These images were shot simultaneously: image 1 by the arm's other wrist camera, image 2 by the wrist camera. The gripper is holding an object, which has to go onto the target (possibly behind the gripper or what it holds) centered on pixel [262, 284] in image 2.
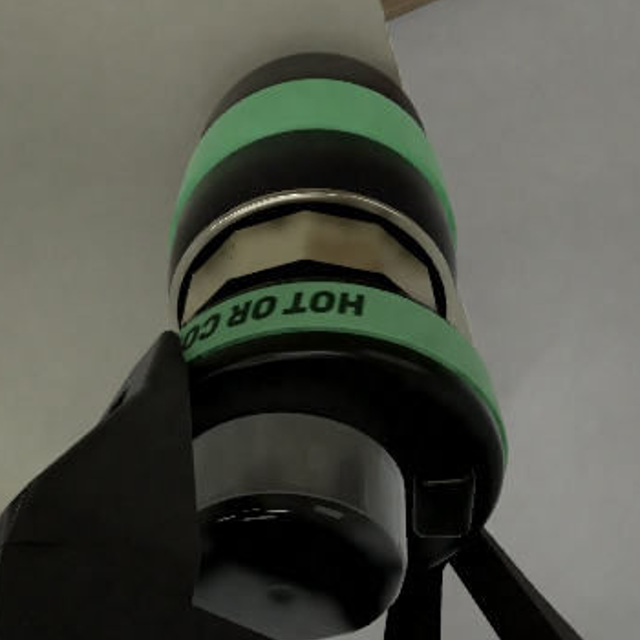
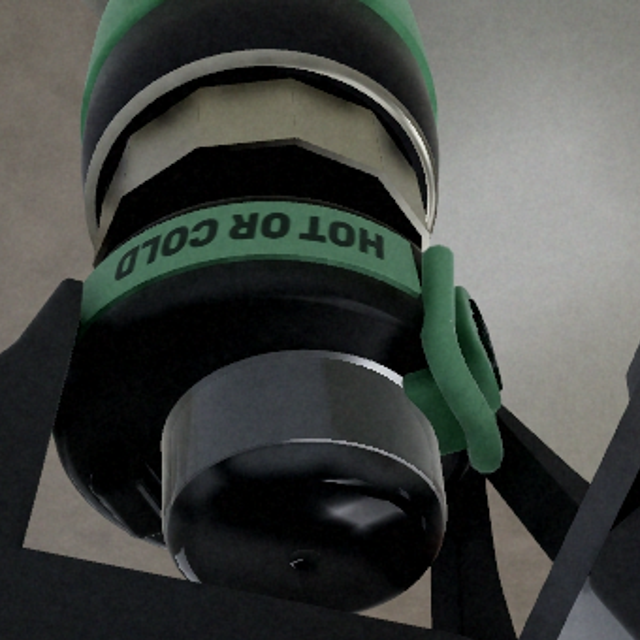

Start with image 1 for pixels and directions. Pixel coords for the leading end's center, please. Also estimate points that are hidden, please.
(315, 413)

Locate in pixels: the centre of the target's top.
(308, 378)

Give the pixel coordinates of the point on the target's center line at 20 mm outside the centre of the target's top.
(307, 438)

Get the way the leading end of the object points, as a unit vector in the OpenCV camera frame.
[0.08, -0.70, 0.71]

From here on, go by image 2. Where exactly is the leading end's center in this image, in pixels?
(262, 355)

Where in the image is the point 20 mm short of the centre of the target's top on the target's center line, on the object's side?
(264, 355)

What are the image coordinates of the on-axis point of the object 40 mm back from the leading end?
(268, 529)

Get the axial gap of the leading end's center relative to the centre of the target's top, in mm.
15.8 mm

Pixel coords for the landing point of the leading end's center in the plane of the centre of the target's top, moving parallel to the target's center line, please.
(260, 299)

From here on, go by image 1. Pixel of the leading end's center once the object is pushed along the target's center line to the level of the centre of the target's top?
(315, 367)

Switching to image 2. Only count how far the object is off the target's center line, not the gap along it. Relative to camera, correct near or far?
Near

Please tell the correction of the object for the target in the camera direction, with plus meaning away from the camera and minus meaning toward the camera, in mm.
-3.8 mm

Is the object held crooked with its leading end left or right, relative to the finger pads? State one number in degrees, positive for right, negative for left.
-0.5

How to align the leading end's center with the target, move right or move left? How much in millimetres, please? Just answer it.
Right, 0.5 mm

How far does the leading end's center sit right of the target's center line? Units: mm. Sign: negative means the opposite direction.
-0.5
